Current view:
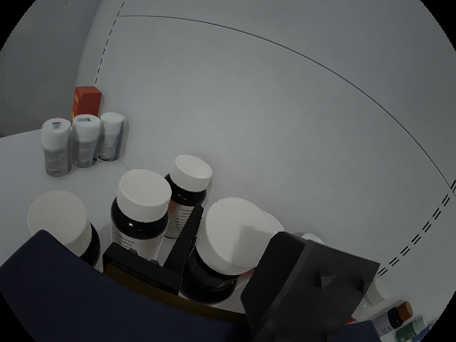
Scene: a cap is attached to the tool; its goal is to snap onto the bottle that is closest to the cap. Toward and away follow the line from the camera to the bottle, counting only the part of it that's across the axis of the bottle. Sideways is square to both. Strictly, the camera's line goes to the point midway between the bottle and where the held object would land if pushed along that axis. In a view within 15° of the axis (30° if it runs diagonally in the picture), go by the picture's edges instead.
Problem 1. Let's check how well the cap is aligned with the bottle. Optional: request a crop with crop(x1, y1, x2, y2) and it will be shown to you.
crop(170, 180, 310, 320)
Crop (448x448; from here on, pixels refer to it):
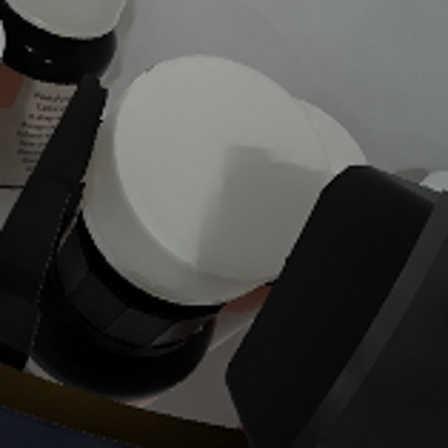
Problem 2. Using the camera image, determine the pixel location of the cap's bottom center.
[190, 194]
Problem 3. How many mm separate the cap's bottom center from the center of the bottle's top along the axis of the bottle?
17.0 mm
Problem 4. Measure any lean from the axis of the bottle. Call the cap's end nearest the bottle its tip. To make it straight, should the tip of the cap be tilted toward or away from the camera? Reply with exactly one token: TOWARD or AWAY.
TOWARD
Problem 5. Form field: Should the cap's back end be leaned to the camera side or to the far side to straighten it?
The back end should be leaned 13.4° to the far side.
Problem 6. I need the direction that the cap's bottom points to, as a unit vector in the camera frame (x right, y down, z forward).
[-0.42, 0.64, 0.65]
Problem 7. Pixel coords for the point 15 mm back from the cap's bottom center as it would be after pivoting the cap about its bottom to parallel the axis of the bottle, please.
[224, 150]
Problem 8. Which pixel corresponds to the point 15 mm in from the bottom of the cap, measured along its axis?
[223, 167]
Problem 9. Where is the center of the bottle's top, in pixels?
[163, 240]
